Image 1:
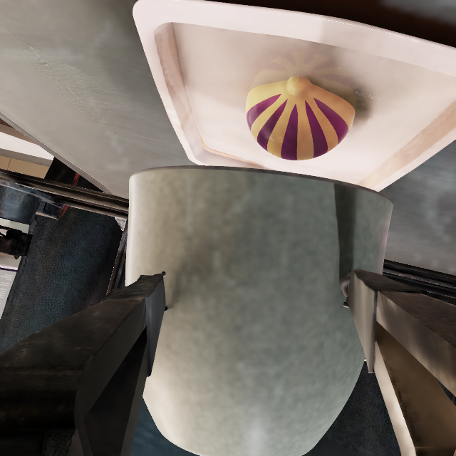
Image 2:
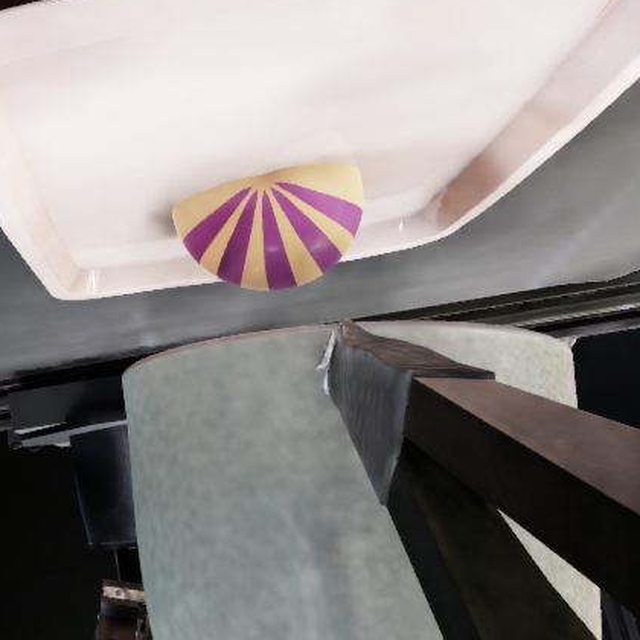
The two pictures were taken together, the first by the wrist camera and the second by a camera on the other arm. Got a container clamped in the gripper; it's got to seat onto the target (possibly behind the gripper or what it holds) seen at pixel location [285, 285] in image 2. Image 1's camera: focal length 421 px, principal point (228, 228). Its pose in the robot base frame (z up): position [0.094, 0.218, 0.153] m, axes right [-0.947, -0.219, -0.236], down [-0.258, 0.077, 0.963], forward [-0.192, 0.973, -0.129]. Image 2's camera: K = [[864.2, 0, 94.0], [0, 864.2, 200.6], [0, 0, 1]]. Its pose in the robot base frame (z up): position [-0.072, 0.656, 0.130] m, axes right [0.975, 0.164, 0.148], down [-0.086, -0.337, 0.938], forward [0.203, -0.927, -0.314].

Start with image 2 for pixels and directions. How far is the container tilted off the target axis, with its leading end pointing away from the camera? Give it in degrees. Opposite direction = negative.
5
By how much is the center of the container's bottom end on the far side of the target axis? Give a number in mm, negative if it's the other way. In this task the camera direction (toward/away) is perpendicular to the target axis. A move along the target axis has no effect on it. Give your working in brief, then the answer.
Image 2: leading end at (335, 368), target at (285, 285)
Image 1: leading end at (258, 194), target at (287, 156)
Let g be the gap along the axis, d the offset away from image 2's camera, and s the offset to the right in image 2
s ≈ 8.5 mm
In image 2 it looks 26.6 mm out along the axis: 0.98 g + 0.18 d = 26.6
In image 1 it looks 20.9 mm out along the axis: 0.95 g - 0.32 d + 0.04 s = 20.9
Solving: g = 25.2 mm, d = 10.6 mm
=> 10.6
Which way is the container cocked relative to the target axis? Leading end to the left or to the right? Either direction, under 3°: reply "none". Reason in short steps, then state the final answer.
Leading end at (335, 368)
50 mm back along its center line: (355, 552)
If it were straight, that would be at (378, 550)
The difference has a component of 23.1 px to the left
At about 3.76 px/mm, that's 23.1 / 3.76 = 6.1 mm
Its back end leans asin(6.1 / 50) = 7° that way, so its leading end points to the right
=> right
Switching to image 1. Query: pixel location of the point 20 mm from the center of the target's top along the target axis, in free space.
(279, 193)
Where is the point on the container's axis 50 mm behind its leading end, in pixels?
(248, 296)
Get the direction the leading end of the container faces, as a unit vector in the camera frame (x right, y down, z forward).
[0.10, -0.99, 0.07]
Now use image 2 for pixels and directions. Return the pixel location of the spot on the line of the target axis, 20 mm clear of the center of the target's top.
(301, 352)
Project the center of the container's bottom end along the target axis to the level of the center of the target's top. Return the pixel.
(315, 285)
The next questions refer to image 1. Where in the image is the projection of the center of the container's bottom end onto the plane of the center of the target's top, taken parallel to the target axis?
(269, 146)
